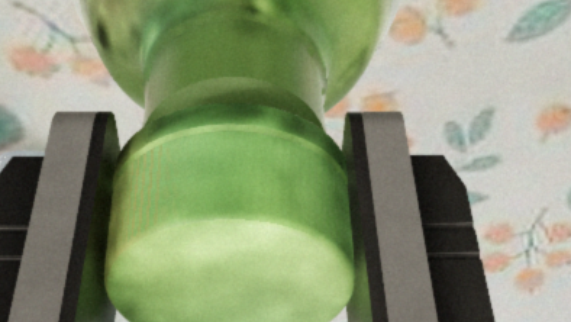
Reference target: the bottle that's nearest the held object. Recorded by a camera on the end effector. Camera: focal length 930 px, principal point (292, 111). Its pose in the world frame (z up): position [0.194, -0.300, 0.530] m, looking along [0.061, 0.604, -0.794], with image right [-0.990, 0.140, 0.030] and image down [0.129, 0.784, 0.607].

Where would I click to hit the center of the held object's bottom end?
(232, 180)
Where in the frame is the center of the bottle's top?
(234, 153)
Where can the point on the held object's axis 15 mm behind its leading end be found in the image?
(230, 280)
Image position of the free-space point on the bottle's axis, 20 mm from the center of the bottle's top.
(230, 263)
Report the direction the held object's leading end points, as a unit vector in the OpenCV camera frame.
[-0.03, -0.74, 0.67]
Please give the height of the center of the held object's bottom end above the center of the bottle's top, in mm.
5.1 mm
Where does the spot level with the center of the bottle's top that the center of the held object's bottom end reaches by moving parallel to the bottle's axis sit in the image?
(233, 155)
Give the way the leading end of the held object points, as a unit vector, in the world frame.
[-0.02, -0.18, -0.98]
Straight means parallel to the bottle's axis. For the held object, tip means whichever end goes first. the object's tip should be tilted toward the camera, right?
no
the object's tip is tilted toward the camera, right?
yes
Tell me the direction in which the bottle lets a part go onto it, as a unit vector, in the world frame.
[0.00, 0.00, -1.00]
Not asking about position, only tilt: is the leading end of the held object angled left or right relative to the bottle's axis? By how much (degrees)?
left, 1°
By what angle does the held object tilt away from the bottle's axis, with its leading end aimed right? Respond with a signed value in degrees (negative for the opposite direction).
-1
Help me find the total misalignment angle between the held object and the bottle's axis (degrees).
11°
